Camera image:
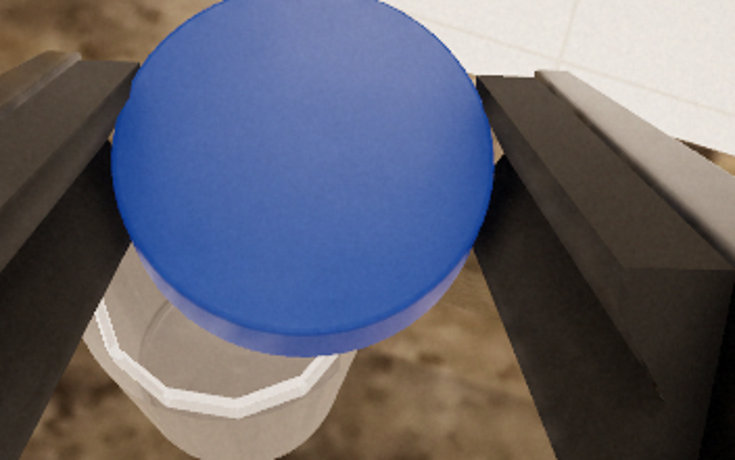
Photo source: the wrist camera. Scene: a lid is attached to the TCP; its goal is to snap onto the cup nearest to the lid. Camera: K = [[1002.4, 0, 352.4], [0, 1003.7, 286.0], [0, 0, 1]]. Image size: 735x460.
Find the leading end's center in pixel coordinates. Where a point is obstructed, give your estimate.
(304, 183)

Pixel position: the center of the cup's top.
(226, 272)

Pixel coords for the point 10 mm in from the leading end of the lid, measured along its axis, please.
(304, 149)

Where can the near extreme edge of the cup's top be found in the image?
(229, 407)

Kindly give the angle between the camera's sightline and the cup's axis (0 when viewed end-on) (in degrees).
20

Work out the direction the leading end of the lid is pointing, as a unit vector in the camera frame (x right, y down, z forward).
[-0.05, 0.30, 0.95]

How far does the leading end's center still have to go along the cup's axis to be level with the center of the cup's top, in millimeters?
19.5 mm

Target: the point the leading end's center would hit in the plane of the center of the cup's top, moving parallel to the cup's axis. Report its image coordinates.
(301, 239)

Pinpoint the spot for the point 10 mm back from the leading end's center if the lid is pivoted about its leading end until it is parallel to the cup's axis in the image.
(306, 147)

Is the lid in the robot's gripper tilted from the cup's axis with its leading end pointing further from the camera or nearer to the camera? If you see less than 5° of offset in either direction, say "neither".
neither

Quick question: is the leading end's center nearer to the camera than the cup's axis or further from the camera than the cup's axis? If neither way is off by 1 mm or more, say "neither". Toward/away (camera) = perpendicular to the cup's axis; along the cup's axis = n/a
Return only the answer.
Further

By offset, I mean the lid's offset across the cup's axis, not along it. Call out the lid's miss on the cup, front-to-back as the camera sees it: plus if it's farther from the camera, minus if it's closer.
+4.7 mm

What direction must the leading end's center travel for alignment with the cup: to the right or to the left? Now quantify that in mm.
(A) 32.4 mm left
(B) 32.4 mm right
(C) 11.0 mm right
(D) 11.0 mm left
D

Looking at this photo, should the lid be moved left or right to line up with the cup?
It should be moved left.
